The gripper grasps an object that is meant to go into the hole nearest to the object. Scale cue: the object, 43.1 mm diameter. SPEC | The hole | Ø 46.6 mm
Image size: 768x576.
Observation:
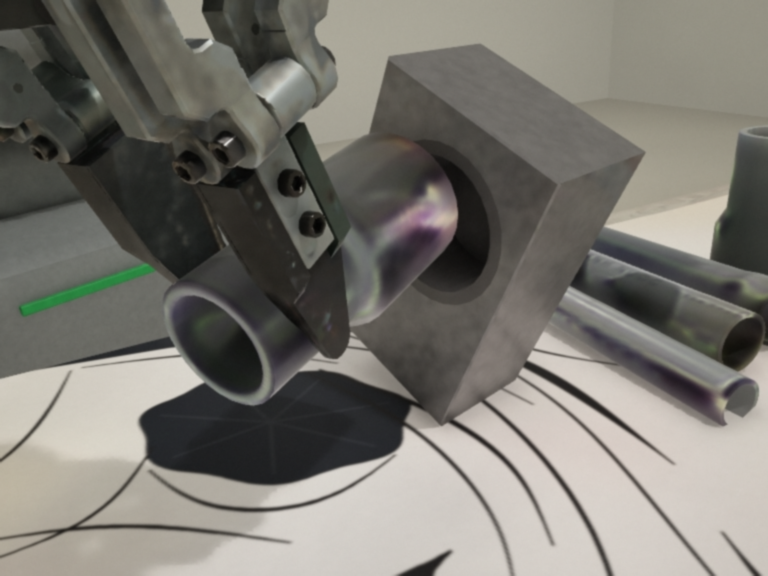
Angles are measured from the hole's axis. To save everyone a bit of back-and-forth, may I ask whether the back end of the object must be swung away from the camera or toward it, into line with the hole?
Away

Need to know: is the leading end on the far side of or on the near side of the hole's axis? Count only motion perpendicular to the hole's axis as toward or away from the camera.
Near side

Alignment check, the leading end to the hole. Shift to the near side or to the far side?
Far side

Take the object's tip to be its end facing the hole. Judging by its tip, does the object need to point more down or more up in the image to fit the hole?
down

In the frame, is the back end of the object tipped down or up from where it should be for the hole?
down

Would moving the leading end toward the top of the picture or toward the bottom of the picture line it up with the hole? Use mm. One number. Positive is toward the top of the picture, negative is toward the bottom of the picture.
-11.5

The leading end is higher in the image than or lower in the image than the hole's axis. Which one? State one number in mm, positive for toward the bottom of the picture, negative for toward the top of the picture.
-11.5

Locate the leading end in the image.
[395, 199]

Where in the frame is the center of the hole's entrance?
[434, 224]

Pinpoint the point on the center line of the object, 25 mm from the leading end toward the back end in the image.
[348, 237]

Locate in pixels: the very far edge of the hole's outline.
[391, 238]

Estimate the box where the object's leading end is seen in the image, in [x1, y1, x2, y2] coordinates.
[337, 132, 457, 261]

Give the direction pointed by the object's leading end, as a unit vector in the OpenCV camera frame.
[0.53, -0.51, 0.67]

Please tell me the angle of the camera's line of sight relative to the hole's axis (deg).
47

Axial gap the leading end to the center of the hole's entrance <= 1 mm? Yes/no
No

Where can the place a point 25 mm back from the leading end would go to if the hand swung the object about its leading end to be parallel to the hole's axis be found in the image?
[331, 219]

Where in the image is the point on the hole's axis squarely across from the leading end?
[396, 238]

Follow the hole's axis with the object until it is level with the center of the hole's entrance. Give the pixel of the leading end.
[433, 187]

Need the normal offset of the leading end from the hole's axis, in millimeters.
12.6
